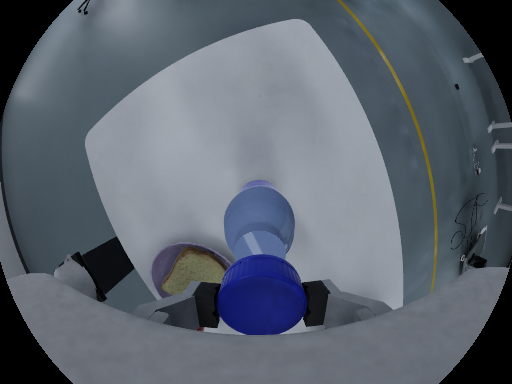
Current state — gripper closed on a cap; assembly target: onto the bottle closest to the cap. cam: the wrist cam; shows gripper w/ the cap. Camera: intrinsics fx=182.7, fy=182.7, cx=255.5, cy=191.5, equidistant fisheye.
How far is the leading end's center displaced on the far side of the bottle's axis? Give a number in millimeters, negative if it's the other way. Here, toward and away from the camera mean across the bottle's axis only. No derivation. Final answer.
3.8
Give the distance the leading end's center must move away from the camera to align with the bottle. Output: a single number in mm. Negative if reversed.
-3.8
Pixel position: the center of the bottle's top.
(260, 254)
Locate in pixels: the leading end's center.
(261, 288)
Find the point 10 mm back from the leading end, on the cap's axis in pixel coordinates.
(261, 300)
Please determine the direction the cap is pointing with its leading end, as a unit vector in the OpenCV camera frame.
[0.02, -0.09, 1.00]
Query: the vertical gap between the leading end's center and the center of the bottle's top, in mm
32.3
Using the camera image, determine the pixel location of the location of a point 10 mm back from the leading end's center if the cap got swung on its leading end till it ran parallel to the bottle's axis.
(261, 300)
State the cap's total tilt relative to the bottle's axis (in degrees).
2
